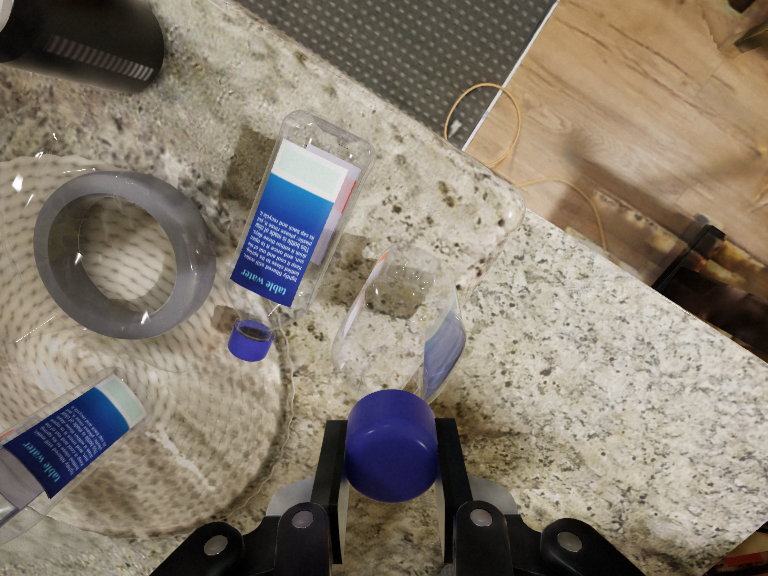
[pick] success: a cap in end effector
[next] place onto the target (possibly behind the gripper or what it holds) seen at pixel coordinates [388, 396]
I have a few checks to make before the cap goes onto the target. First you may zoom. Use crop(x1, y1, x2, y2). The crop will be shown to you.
crop(300, 310, 510, 520)
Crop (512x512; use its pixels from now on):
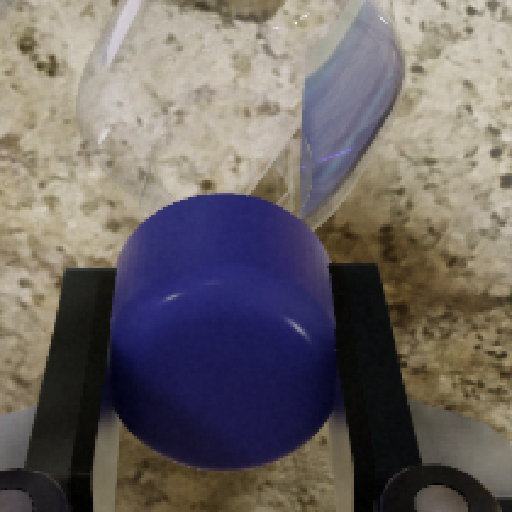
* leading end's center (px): x=223, y=288
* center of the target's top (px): x=215, y=209
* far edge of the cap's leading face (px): x=207, y=379
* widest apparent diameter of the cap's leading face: 222 px
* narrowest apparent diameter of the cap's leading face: 187 px
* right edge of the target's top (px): x=292, y=224
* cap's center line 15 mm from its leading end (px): x=223, y=361
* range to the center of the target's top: 18.0 cm
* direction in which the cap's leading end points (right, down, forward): [0.02, -0.31, 0.95]
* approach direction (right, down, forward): [0.11, -0.27, 0.96]
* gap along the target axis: 25 mm
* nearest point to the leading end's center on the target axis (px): x=197, y=299
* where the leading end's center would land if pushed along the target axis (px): x=237, y=200
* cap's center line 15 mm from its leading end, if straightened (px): x=212, y=356

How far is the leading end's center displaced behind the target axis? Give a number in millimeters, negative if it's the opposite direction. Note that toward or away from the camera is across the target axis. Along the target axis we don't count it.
-2

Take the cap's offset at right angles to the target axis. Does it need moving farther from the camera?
Yes.

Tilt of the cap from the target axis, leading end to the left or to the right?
left

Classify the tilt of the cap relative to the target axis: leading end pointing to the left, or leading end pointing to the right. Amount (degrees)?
5 degrees left

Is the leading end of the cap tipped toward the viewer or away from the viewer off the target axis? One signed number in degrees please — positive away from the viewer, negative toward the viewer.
-2
